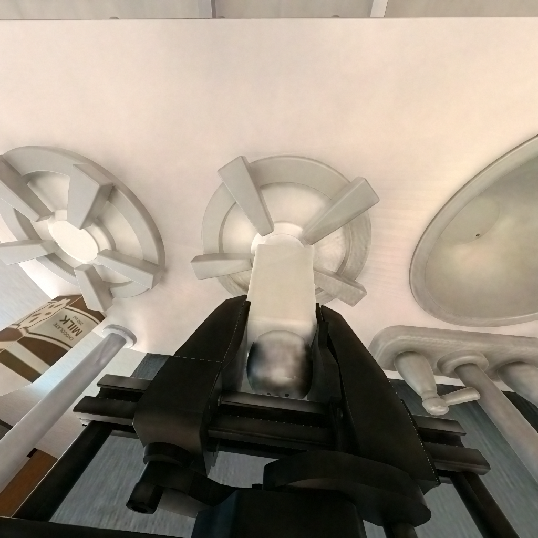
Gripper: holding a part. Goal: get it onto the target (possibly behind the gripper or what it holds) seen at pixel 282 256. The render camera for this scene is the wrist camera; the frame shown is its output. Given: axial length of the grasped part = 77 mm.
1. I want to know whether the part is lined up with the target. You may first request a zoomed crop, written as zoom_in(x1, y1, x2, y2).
zoom_in(180, 210, 440, 470)
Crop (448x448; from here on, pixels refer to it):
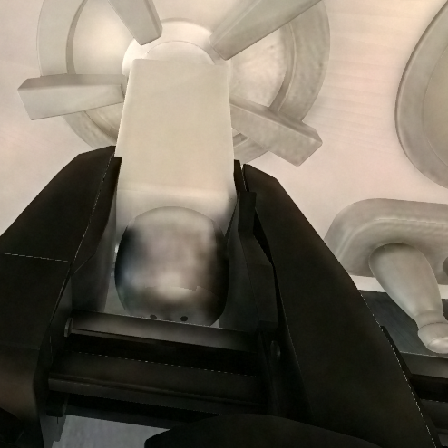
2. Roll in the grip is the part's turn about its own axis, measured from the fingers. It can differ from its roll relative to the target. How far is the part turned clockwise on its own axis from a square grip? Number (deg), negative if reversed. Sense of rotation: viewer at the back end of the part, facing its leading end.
-1.1
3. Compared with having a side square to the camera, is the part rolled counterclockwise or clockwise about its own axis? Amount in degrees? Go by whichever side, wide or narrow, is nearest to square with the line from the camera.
Clockwise, 2.6°
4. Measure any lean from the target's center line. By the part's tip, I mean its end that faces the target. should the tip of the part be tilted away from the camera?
yes
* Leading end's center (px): (175, 100)
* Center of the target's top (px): (176, 79)
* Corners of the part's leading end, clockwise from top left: (131, 57), (227, 65), (212, 137), (130, 129)
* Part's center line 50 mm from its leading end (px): (169, 208)
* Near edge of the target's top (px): (178, 41)
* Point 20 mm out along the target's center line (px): (174, 103)
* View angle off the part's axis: 35.2°
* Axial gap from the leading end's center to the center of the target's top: 18 mm
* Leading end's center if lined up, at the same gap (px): (174, 101)
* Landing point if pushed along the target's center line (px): (176, 78)
